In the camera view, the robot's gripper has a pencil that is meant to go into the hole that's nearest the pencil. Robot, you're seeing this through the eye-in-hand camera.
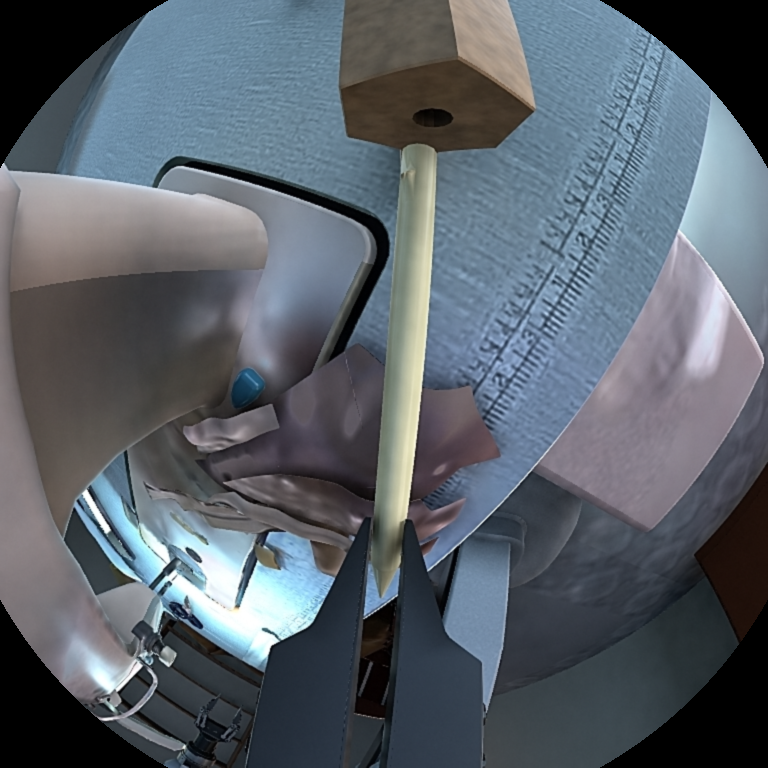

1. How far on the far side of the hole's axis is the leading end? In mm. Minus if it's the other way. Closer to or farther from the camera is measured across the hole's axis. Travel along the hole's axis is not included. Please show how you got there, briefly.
Leading end at (419, 153), hole at (432, 118)
Gap along the axis ≈ 8.5 mm
Pushed straight in, it lands at (418, 122)
Its miss has a component of 4.0 px to the far side
Scale that way ≈ 2.09 px/mm
Offset = 4.0 / 2.09 = 1.9 mm
Answer: 1.9
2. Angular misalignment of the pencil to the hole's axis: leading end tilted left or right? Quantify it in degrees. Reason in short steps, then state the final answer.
Leading end at (419, 153)
50 mm back along its center line: (403, 380)
If it were straight, that would be at (419, 372)
The difference has a component of 13.6 px left
At about 4.73 px/mm, that's 13.6 / 4.73 = 2.9 mm
Its tail end leans asin(2.9 / 50) = 3° that way, so its leading end points right
Answer: 3° right
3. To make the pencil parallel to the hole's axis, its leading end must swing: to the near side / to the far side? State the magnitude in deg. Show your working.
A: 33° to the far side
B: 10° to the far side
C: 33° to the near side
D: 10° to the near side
If it were straight, the pencil would be seen about 65° from end-on
It's seen about 55° from end-on
Its tail end leans 65 - 55 = 10° to the near side, so its leading end points to the far side
Answer: D
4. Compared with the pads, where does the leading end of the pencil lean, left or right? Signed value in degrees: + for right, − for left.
0
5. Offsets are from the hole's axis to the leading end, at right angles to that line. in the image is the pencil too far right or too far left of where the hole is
too far left
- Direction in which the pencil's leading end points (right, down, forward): [0.08, -0.99, -0.15]
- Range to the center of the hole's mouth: 7.5 cm
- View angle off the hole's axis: 58°
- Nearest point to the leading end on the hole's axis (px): (434, 149)
